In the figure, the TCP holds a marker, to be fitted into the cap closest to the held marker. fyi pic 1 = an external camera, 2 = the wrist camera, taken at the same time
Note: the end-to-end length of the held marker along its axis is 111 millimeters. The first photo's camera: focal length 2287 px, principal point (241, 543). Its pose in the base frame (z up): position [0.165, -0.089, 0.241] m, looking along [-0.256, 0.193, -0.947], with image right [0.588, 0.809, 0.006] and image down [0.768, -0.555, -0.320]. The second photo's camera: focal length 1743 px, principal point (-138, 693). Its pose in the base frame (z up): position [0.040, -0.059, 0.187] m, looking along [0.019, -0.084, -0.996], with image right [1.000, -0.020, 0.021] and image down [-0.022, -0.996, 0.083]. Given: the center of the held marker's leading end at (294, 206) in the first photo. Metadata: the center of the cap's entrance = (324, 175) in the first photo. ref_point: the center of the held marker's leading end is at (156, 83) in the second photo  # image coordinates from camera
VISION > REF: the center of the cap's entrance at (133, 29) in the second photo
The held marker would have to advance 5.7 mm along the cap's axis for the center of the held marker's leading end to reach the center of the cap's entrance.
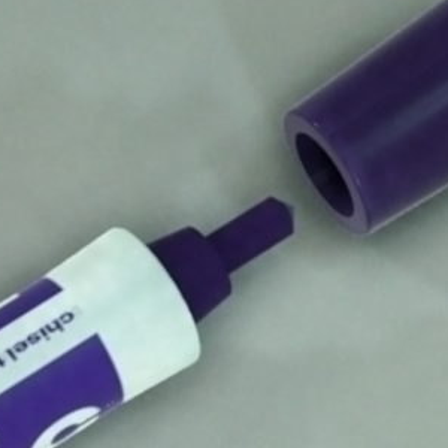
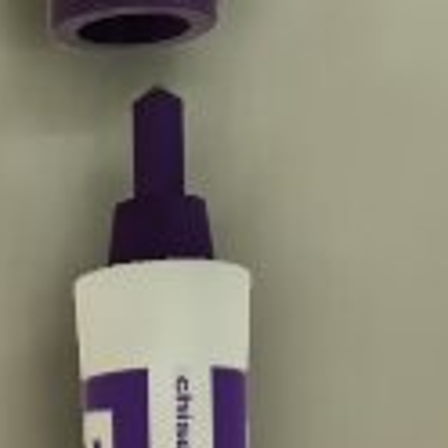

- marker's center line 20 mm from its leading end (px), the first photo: (149, 298)
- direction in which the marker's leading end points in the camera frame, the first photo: [0.80, -0.54, 0.25]
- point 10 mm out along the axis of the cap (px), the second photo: (133, 132)
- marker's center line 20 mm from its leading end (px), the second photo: (161, 287)
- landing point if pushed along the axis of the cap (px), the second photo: (156, 23)
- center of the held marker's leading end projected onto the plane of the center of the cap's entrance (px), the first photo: (335, 179)
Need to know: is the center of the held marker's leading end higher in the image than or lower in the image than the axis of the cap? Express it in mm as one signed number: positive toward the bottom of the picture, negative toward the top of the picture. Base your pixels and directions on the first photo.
1.1
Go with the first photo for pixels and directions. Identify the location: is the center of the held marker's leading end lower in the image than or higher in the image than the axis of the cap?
lower
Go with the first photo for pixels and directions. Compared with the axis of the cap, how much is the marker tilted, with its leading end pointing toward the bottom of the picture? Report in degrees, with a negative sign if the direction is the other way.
1
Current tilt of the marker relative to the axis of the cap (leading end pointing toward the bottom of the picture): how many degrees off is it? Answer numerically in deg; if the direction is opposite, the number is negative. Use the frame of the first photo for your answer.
1
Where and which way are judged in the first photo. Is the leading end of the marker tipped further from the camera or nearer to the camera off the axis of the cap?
further
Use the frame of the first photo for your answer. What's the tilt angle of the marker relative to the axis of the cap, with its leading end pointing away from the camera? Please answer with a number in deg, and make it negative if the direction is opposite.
4
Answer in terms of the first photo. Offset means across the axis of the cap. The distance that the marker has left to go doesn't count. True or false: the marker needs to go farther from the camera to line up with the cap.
True
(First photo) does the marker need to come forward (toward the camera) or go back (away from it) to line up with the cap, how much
back, 2.5 mm
